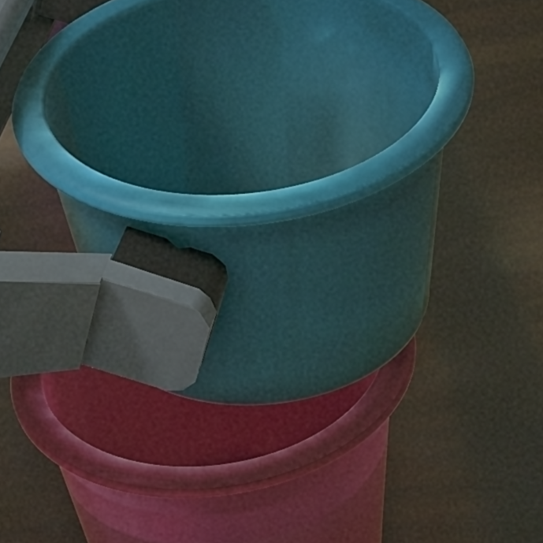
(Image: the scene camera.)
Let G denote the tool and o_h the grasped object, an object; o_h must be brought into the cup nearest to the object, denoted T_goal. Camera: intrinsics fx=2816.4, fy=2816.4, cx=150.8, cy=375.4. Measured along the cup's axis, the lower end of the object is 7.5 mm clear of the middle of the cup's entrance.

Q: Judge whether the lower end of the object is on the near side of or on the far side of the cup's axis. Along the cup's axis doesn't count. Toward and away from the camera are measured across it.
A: Far side

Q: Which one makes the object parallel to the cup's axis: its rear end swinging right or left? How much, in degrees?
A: 1° left

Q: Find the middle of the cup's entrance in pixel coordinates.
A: x=210, y=351

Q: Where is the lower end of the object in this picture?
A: x=264, y=305

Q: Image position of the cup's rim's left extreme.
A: x=38, y=375

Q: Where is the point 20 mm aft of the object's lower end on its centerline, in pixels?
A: x=254, y=210

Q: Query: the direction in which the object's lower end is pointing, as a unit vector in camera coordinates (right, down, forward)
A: [0.11, 0.78, 0.61]

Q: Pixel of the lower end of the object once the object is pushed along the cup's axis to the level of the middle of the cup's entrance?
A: x=268, y=339
